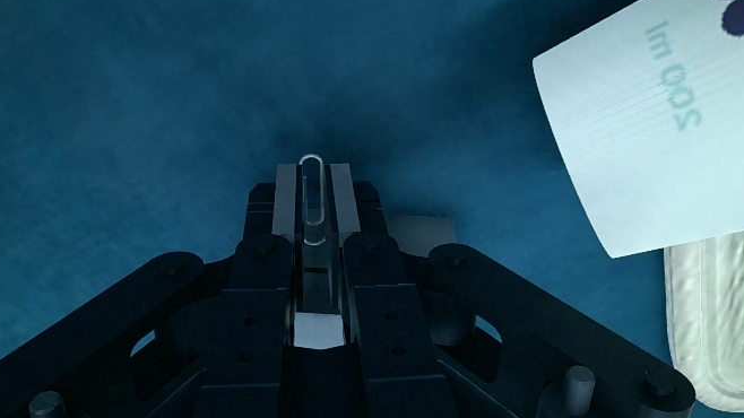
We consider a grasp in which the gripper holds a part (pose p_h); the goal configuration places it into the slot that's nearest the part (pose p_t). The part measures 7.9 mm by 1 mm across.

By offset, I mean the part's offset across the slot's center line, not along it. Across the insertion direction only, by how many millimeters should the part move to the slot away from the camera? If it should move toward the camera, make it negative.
-8.0 mm
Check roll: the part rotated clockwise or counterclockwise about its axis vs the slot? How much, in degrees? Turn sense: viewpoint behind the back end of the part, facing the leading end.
8.2° counterclockwise
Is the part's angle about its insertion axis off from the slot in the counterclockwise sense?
Yes.
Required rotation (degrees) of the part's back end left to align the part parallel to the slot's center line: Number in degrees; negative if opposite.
-1.7
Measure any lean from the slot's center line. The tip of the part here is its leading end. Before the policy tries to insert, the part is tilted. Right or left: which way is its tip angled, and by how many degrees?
Right, 1.7 degrees
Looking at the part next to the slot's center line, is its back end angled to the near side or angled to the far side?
Far side
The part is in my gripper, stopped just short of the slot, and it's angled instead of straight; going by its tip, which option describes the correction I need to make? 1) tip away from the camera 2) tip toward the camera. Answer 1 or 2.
1
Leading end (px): [314, 245]
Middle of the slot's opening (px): [315, 270]
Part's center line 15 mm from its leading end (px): [313, 198]
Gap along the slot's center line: 2.1 mm
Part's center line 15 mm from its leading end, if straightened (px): [315, 205]
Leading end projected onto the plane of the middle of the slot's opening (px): [314, 250]
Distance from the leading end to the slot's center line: 8.0 mm
